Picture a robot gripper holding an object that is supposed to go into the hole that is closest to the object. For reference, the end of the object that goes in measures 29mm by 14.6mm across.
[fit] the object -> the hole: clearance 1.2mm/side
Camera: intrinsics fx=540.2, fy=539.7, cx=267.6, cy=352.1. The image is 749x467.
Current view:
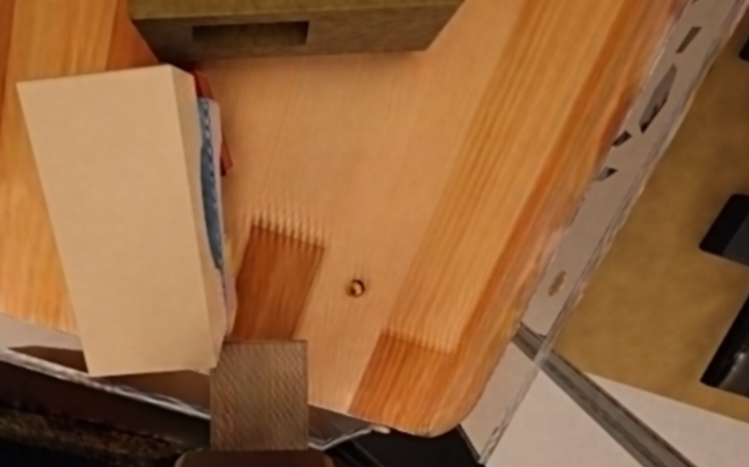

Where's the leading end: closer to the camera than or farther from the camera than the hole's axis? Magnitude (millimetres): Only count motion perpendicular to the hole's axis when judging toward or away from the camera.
6.6 mm farther
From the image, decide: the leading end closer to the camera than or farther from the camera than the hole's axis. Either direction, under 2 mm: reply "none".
farther
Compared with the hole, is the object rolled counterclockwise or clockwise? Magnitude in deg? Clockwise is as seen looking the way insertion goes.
2 degrees clockwise
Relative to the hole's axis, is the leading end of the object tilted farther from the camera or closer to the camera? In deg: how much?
9 degrees farther
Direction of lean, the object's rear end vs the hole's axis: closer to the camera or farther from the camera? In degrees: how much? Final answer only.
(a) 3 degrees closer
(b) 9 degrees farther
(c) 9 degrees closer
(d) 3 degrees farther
c
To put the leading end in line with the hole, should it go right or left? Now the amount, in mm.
0.1 mm right
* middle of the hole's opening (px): (247, 36)
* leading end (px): (258, 340)
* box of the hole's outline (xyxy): [182, 20, 309, 49]
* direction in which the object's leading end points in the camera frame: [-0.02, -1.00, -0.04]
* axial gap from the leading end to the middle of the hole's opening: 83.1 mm
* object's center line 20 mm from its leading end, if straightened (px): (261, 403)
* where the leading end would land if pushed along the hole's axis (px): (247, 45)
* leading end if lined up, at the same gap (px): (259, 345)
